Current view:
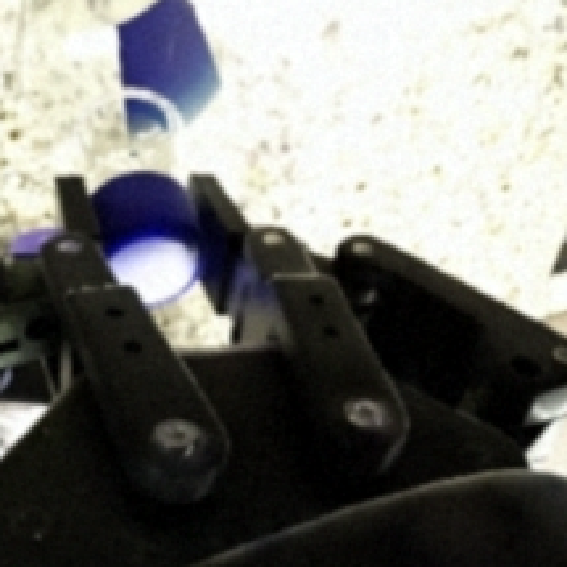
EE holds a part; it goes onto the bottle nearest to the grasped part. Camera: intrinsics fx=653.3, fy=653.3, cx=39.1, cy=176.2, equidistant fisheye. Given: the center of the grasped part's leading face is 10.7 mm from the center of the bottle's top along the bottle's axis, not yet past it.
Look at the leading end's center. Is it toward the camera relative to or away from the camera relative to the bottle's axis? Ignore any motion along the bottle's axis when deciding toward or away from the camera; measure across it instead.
Away
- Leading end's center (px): [136, 217]
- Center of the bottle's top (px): [133, 183]
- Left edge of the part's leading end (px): [79, 226]
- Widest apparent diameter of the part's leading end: 116 px
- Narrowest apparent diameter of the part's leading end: 87 px
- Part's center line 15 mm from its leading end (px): [146, 257]
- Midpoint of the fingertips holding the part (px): [132, 209]
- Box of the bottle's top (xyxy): [85, 146, 180, 216]
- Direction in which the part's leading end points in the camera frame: [-0.04, -0.59, 0.80]
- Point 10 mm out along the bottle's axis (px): [135, 209]
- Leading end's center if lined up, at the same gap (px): [135, 211]
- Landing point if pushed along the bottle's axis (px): [134, 189]
